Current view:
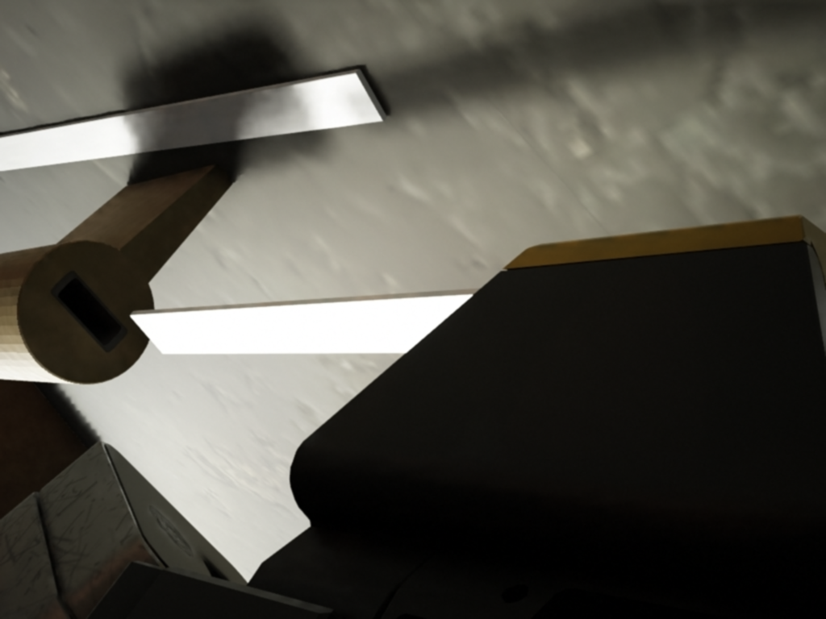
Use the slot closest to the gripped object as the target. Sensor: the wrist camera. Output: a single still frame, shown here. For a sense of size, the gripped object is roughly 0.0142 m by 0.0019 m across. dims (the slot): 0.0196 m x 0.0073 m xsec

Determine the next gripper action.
Shift the gripped object 6.0 mm up in the image and 5.9 mm closer to the camera. Then push it straight in.
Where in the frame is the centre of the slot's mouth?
(90, 312)
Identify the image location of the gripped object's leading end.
(149, 332)
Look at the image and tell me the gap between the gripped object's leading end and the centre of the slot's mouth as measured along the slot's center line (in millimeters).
21.0 mm
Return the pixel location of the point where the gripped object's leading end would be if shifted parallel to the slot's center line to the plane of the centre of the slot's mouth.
(111, 333)
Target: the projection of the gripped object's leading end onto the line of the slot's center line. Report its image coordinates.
(127, 310)
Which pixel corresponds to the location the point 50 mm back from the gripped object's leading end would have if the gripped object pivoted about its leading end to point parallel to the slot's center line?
(259, 330)
